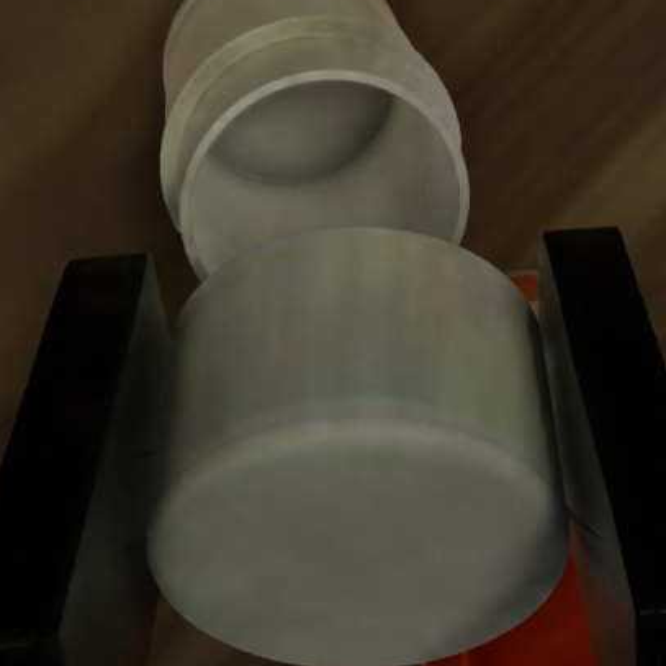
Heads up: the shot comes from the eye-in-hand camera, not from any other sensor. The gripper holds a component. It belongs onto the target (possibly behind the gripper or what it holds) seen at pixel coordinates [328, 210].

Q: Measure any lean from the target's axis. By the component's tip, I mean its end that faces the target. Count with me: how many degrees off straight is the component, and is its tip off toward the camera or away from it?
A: 16 degrees, toward the camera.

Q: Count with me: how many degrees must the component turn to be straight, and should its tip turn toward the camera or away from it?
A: 16 degrees, away from the camera.

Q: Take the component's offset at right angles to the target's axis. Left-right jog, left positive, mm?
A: -1.6 mm

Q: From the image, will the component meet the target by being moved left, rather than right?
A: No

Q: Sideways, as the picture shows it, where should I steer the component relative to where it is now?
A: Further right

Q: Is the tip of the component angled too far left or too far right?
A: Too far right

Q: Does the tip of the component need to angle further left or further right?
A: Further left

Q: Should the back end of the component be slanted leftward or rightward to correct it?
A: It should be slanted rightward.

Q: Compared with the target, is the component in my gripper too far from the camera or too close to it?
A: It's too far from the camera.

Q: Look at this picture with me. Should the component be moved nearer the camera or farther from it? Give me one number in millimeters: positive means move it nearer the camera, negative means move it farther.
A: +5.3 mm

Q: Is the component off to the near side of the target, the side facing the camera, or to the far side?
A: far
